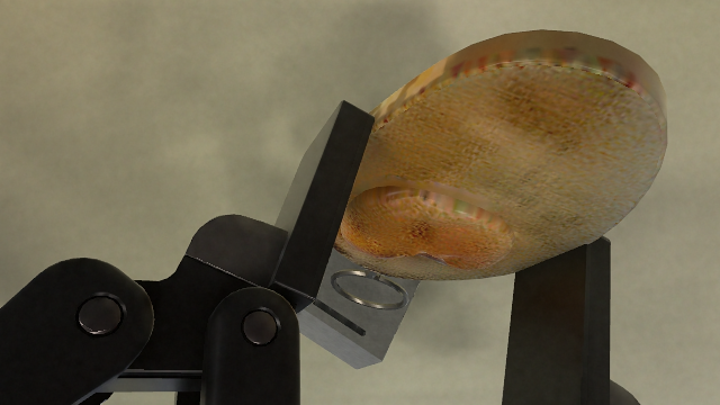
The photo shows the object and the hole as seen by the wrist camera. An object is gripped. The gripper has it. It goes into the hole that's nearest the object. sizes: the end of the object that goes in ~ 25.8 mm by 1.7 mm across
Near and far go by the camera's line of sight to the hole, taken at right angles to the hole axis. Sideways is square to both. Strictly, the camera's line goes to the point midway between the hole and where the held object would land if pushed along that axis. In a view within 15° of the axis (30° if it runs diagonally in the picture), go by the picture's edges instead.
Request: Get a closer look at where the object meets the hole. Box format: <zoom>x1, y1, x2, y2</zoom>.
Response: <zoom>280, 150, 520, 390</zoom>
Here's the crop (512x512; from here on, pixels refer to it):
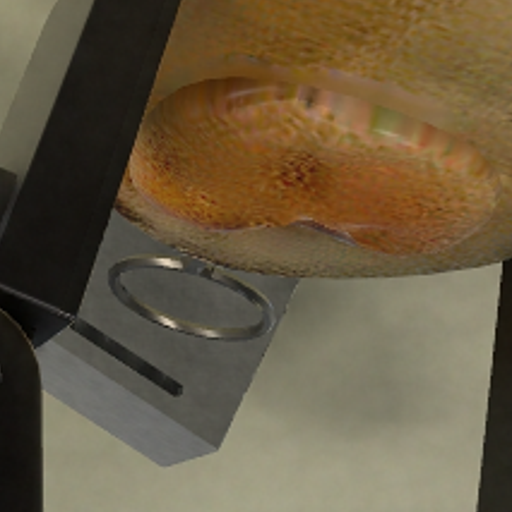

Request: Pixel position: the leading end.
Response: (159, 320)

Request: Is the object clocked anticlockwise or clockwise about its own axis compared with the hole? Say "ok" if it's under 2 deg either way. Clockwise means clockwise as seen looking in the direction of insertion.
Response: anticlockwise

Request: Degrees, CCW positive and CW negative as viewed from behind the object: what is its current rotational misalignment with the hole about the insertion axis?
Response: 11°

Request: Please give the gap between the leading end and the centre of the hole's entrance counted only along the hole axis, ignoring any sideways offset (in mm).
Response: 13 mm

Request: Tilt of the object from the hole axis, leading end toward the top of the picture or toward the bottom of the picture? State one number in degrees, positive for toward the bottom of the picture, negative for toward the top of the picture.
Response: 1

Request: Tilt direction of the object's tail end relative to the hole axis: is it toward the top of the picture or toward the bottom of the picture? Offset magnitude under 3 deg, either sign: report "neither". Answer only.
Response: neither

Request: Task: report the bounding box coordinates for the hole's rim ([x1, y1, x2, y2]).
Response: [47, 300, 185, 400]

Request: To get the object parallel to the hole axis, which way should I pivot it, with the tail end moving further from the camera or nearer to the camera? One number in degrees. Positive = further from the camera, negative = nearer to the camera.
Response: -1

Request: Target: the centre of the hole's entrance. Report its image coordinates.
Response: (117, 350)

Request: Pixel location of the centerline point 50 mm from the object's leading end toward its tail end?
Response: (305, 221)

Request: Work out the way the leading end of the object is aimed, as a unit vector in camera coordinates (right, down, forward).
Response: [-0.36, 0.40, 0.84]

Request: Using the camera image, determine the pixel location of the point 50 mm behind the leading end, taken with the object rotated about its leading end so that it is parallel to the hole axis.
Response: (305, 230)

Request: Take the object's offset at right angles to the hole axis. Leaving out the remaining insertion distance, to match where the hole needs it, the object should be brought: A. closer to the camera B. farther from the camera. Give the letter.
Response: A

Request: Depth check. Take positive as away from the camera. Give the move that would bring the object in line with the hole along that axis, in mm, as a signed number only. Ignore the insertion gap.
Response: -3

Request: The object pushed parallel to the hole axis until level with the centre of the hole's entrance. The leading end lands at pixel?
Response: (132, 337)
